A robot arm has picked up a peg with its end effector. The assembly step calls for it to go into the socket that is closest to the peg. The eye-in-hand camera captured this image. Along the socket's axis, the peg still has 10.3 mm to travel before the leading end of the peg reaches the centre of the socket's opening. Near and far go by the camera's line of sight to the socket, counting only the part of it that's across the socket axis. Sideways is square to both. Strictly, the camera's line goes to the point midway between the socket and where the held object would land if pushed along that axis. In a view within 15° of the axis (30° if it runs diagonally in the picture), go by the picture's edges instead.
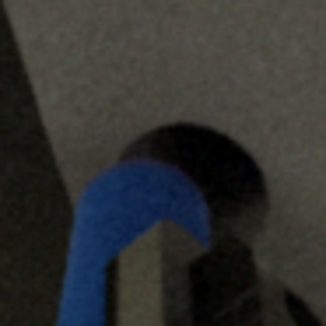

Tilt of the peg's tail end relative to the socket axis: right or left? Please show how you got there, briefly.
Leading end at (141, 217)
10 mm back along its center line: (139, 257)
If it were straight, that would be at (120, 255)
The difference has a component of 18.3 px right
At about 8.74 px/mm, that's 18.3 / 8.74 = 2.1 mm
Its tail end leans asin(2.1 / 10) = 12° that way, so its leading end points left
So: Right
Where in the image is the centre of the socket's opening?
(188, 198)
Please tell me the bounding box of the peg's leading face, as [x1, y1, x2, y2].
[75, 157, 208, 275]
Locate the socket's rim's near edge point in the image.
(224, 134)
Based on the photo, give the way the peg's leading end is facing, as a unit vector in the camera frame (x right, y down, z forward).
[0.05, -0.48, 0.87]
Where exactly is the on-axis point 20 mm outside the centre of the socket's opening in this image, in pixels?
(150, 271)
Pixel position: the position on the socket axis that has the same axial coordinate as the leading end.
(169, 234)
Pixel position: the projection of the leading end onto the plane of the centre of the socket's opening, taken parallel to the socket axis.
(162, 182)
